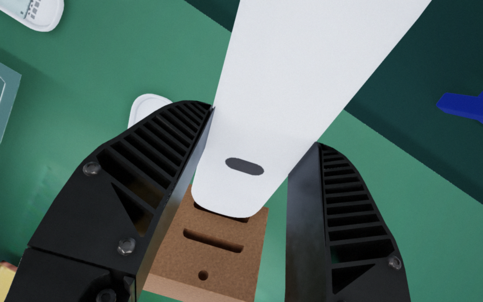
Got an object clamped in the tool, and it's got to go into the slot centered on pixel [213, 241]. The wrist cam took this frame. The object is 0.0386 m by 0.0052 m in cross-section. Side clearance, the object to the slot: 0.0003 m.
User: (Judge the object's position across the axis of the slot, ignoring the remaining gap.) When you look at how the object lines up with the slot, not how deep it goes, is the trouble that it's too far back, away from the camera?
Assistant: Yes
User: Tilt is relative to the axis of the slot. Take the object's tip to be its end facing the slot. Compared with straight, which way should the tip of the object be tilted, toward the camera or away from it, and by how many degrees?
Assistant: Toward the camera, 7°
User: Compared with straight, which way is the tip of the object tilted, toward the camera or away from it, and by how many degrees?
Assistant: Away from the camera, 7°
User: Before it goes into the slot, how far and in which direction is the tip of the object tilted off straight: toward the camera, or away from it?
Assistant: 7° away from the camera
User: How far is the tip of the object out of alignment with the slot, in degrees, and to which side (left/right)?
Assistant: 3 degrees, left
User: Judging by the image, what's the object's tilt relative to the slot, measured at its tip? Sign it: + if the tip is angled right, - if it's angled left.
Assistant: -3°
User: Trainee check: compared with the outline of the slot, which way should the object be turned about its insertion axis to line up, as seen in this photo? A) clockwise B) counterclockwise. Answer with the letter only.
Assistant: A
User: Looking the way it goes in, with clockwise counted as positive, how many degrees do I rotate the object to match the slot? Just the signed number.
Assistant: +2
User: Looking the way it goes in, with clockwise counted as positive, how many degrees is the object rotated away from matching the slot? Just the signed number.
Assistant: -2
